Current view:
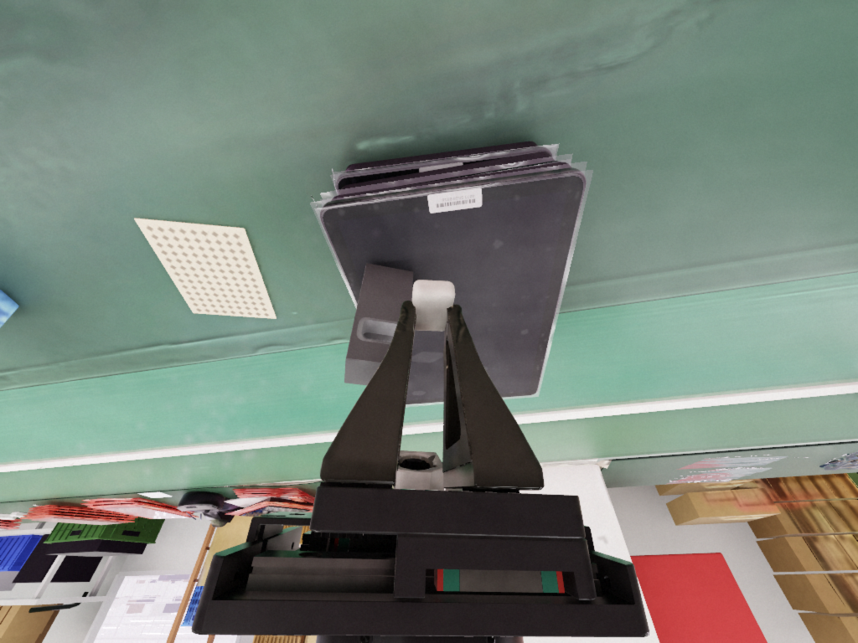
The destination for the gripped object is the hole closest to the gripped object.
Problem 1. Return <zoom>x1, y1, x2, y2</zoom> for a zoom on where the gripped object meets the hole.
<zoom>330, 240, 520, 430</zoom>
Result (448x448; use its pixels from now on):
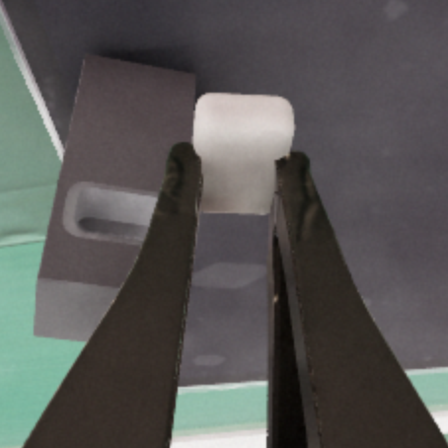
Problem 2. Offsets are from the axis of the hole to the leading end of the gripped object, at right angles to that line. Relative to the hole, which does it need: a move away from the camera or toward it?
away
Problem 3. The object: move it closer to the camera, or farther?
Farther
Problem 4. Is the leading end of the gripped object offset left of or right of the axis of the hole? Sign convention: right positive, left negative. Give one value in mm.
23.0
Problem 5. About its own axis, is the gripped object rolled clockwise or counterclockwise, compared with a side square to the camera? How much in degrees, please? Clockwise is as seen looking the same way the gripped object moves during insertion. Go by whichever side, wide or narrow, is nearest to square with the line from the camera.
counterclockwise, 8°
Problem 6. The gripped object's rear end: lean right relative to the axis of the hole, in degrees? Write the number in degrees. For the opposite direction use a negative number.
-8
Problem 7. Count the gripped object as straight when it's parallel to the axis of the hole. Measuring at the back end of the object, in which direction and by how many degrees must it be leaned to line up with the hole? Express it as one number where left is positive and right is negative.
-8°
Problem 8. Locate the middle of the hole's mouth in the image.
(121, 214)
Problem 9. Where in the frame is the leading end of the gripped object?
(232, 200)
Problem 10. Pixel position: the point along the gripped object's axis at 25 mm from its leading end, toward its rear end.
(245, 110)
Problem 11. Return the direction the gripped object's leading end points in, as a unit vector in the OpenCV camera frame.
[-0.10, 0.66, 0.75]
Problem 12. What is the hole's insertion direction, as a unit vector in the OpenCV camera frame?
[-0.23, 0.63, 0.74]
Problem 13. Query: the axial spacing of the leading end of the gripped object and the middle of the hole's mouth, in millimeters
27.5 mm
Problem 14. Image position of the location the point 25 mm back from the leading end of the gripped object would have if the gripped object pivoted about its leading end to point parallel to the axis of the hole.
(264, 113)
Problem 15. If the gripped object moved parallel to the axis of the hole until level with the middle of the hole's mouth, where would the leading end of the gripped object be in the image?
(205, 273)
